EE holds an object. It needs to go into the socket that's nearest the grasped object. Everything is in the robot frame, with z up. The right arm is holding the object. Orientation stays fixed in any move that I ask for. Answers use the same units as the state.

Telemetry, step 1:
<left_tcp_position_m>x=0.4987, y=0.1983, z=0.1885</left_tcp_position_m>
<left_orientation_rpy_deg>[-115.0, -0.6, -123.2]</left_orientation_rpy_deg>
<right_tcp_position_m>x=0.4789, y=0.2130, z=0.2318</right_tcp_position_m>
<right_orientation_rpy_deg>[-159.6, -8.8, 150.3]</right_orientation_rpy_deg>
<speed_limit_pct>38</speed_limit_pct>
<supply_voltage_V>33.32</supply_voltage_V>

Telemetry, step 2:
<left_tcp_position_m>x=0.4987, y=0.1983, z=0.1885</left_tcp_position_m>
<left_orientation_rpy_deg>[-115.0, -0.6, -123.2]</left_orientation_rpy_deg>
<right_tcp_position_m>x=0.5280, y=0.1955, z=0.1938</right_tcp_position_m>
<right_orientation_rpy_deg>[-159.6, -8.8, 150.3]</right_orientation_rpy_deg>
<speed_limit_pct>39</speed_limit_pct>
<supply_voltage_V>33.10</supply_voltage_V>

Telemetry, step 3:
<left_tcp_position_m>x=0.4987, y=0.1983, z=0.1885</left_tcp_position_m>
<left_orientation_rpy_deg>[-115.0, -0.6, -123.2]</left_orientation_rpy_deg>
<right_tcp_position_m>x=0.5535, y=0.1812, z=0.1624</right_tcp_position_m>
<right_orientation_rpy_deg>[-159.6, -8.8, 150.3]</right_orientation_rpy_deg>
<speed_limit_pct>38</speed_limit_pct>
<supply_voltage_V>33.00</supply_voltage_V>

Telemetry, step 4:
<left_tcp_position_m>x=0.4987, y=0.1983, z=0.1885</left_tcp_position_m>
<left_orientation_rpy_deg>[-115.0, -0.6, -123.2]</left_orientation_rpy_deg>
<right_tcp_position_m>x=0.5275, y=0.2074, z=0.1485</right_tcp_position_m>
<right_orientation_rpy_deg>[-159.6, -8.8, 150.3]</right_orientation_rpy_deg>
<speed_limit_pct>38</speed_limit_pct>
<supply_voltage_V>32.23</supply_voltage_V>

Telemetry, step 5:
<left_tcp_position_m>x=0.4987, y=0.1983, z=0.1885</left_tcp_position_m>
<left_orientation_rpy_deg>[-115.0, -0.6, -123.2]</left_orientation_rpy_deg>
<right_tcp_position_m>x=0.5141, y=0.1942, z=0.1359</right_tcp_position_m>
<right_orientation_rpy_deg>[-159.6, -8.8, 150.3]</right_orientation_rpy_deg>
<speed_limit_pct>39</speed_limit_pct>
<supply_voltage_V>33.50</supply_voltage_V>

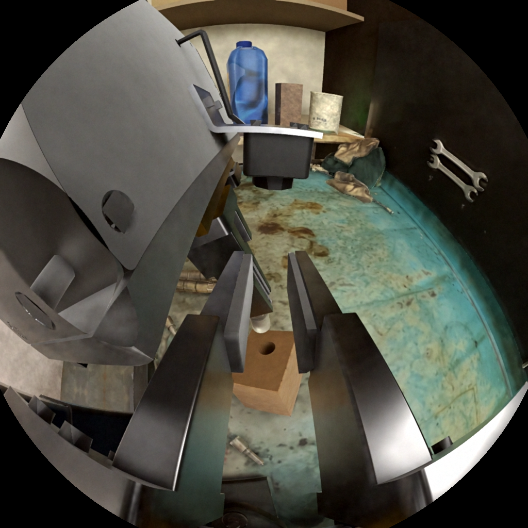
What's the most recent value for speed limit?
39%
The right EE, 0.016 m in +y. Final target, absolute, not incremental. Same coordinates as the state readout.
x=0.5141, y=0.2102, z=0.1359
